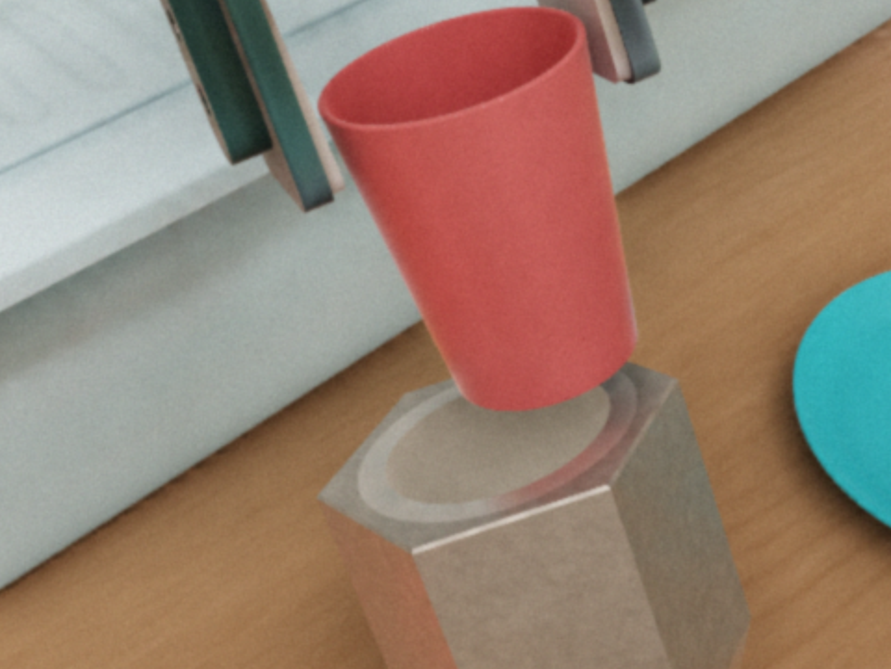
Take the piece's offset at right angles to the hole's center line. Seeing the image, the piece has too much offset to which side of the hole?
The right
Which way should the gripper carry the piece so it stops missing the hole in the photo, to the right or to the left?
It should carry it to the left.
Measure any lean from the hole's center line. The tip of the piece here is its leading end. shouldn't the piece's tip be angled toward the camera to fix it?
yes
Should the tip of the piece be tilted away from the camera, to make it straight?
No
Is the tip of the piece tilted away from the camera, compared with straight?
Yes
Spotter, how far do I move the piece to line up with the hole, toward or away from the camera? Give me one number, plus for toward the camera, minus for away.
+7.4 mm
